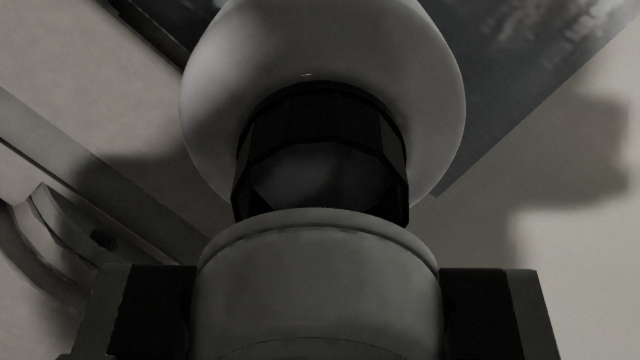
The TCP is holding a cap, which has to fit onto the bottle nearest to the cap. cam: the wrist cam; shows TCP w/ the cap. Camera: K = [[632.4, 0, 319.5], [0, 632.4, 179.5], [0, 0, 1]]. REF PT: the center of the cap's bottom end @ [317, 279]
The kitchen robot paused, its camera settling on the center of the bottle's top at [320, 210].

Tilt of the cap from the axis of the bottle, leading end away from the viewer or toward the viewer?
Toward

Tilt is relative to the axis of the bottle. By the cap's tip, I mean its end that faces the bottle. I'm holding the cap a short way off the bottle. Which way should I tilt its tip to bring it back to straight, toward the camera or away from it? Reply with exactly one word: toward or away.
away

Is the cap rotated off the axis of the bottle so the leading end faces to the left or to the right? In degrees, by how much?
Right, 1 degree
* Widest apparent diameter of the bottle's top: 176 px
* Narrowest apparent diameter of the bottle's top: 136 px
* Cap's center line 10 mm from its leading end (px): [316, 333]
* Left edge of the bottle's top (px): [230, 209]
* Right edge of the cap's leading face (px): [437, 282]
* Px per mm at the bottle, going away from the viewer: 4.0
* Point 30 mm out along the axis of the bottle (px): [319, 335]

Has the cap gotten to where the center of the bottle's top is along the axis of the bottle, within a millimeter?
No
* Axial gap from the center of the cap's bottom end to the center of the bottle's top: 18.1 mm
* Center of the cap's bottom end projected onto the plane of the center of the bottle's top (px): [319, 211]
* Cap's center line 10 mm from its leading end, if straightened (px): [317, 325]
